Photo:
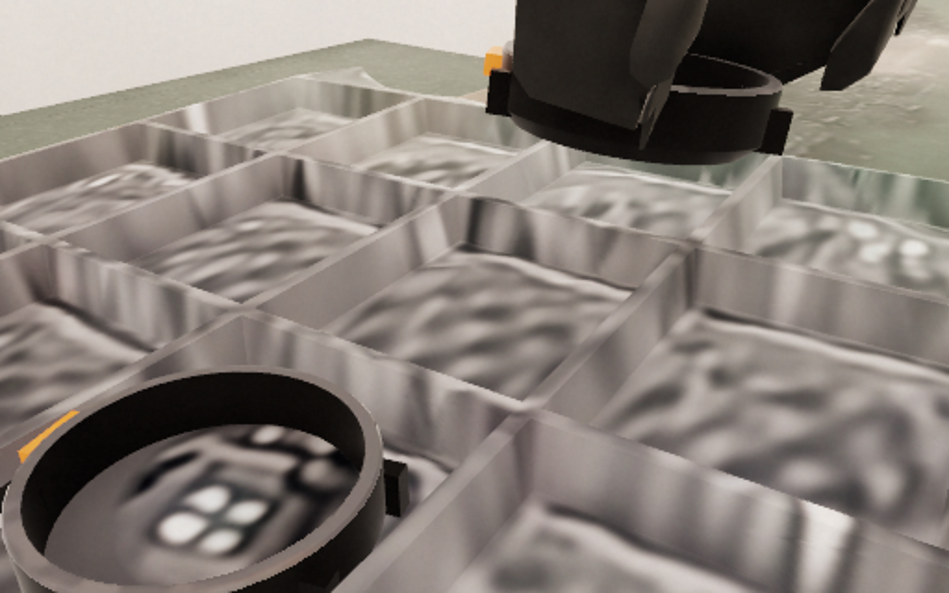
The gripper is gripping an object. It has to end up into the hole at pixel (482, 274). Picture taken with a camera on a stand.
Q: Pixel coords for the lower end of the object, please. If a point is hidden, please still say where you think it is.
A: (627, 131)

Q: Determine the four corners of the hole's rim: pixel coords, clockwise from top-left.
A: (252, 308), (457, 195), (680, 245), (522, 402)

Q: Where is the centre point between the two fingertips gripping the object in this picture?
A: (649, 99)

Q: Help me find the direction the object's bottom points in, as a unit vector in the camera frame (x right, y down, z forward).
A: [-0.11, 0.90, 0.41]

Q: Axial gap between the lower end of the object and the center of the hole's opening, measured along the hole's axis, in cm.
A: 2.8 cm

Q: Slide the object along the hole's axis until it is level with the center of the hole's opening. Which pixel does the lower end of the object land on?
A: (615, 276)

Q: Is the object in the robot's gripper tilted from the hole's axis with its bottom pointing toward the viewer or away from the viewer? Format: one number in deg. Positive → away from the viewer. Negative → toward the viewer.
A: -4

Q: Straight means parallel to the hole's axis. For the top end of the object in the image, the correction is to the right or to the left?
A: left
